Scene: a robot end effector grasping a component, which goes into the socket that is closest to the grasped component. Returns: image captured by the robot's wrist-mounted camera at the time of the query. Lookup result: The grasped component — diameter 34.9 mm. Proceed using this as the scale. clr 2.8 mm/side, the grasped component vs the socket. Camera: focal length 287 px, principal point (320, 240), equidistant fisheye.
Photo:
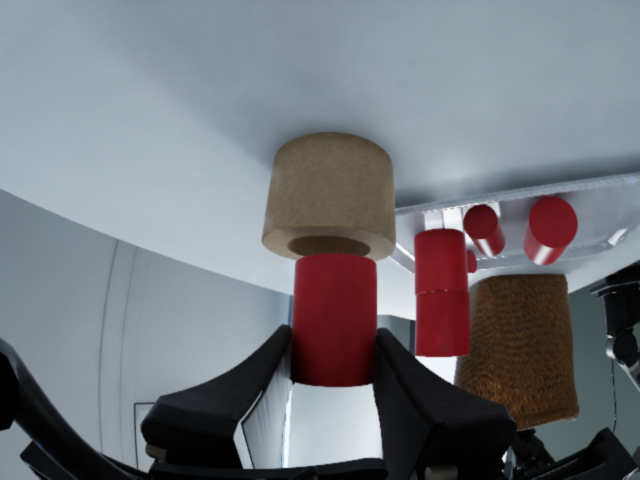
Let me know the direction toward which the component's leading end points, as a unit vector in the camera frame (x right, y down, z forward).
[0.03, -0.94, 0.33]
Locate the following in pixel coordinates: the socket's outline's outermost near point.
(328, 235)
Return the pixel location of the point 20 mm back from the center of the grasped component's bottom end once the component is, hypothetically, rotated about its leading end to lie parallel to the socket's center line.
(333, 311)
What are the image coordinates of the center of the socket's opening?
(328, 249)
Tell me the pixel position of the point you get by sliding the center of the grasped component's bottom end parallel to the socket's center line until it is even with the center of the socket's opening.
(337, 241)
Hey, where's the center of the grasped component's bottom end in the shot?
(335, 264)
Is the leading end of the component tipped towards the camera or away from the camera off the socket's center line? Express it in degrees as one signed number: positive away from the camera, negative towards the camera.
1
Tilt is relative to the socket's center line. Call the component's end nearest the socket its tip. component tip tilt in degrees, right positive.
-2
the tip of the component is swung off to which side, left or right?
left
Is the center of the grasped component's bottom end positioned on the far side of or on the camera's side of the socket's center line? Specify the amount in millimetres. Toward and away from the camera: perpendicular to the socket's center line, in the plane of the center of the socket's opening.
13.0 mm to the camera's side
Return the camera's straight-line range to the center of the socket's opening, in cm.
13.9 cm
